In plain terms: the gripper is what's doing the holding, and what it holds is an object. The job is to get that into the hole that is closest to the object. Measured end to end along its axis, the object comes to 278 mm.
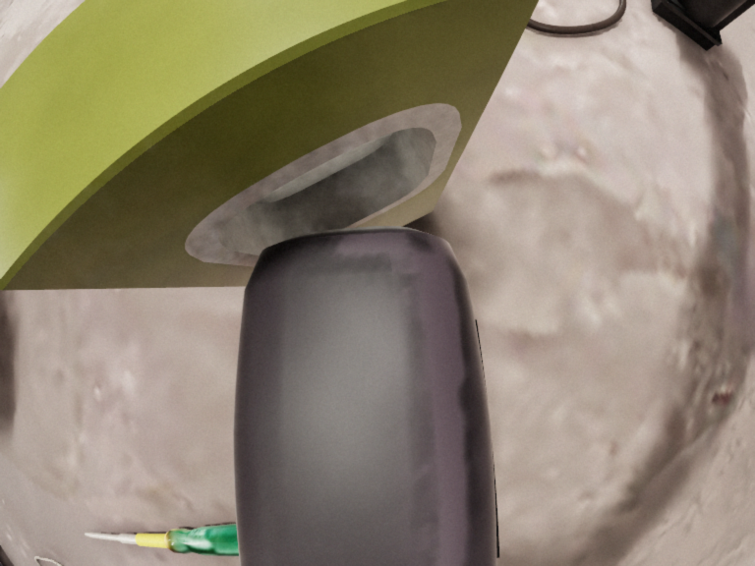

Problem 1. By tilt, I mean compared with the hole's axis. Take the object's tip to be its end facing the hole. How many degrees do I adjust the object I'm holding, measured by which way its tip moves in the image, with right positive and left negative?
-23.9°
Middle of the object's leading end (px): (363, 256)
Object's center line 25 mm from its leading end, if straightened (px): (414, 359)
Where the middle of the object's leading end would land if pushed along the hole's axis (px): (337, 205)
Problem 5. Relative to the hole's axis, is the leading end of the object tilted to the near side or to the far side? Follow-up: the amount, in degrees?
Far side, 12.3 degrees
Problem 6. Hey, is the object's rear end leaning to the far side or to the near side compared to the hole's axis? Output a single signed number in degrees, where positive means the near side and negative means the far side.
12.3
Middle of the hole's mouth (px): (338, 205)
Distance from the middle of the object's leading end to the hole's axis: 0.1 mm
